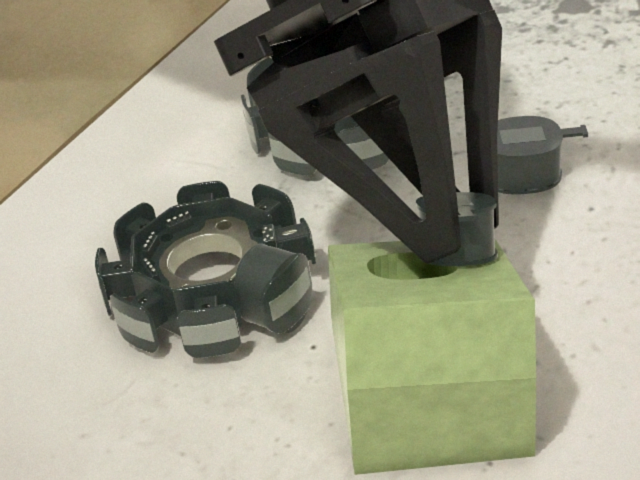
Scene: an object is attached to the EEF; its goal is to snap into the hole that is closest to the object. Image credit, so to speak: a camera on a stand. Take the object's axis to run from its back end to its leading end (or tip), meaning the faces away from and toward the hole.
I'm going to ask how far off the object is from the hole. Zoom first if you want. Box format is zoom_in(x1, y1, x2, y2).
zoom_in(320, 90, 590, 360)
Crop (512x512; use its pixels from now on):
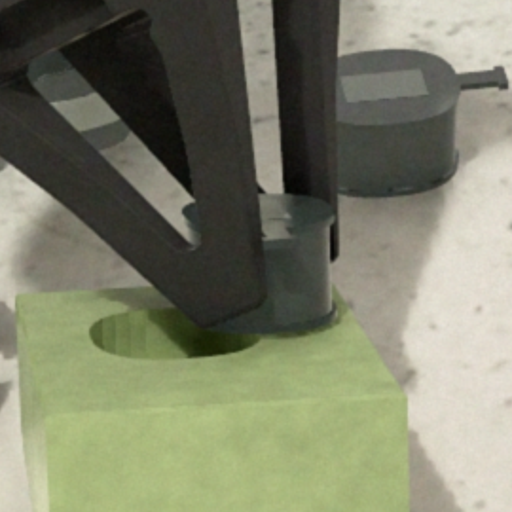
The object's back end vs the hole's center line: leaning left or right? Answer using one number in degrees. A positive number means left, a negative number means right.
0
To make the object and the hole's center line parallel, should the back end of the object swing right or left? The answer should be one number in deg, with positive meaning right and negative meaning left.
0
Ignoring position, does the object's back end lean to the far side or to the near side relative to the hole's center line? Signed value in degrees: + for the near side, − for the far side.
-2
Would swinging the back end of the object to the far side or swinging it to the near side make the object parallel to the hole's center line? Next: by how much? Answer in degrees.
near side, 2 deg
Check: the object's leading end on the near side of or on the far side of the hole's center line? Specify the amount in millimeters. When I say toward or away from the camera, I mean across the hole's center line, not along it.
far side, 10 mm
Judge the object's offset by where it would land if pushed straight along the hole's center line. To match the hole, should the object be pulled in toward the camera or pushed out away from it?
Pulled in
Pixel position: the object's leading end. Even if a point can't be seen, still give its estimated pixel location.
(261, 314)
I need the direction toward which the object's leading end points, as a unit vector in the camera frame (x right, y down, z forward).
[0.05, 0.97, 0.22]
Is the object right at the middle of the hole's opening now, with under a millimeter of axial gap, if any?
yes
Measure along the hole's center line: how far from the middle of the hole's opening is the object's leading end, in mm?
0 mm
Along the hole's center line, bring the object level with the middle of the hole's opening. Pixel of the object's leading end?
(261, 316)
